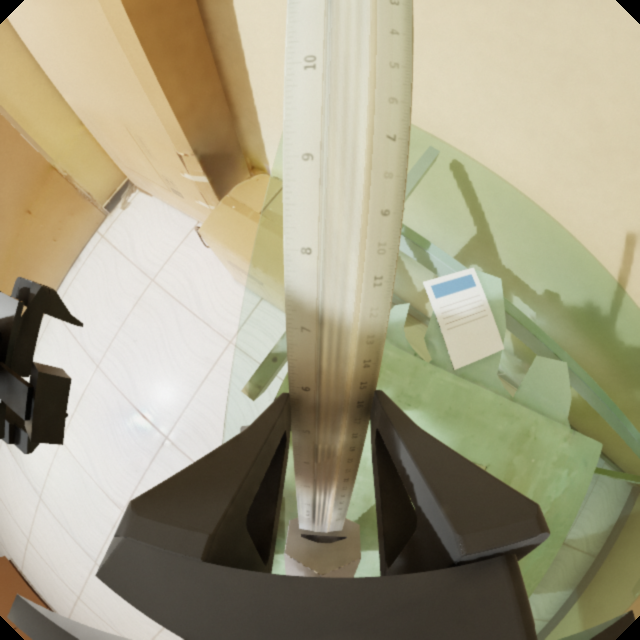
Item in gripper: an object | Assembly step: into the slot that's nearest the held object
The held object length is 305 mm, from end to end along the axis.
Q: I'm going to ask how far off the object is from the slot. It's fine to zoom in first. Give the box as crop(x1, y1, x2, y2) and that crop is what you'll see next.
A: crop(220, 380, 400, 560)
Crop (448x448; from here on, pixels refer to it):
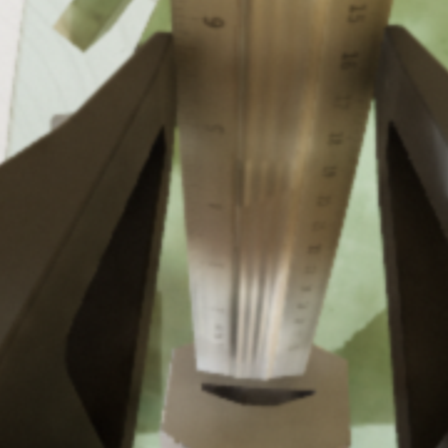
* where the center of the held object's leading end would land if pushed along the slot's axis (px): (247, 396)
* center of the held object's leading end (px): (250, 374)
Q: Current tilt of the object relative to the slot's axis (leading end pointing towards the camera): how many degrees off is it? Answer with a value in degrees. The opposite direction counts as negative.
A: -12.3
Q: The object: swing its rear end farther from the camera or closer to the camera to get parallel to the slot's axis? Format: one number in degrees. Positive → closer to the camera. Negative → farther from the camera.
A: -12.3
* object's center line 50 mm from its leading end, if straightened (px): (261, 277)
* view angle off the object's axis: 18.9°
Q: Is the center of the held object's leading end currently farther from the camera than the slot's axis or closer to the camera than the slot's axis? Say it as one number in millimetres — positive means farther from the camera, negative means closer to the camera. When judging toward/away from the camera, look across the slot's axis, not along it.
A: -0.5
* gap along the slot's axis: 14.7 mm
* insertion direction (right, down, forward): [-0.05, 0.95, 0.32]
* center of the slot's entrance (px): (258, 396)
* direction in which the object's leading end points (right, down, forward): [-0.03, 0.86, 0.52]
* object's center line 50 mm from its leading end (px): (256, 312)
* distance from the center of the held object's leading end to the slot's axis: 3.2 mm
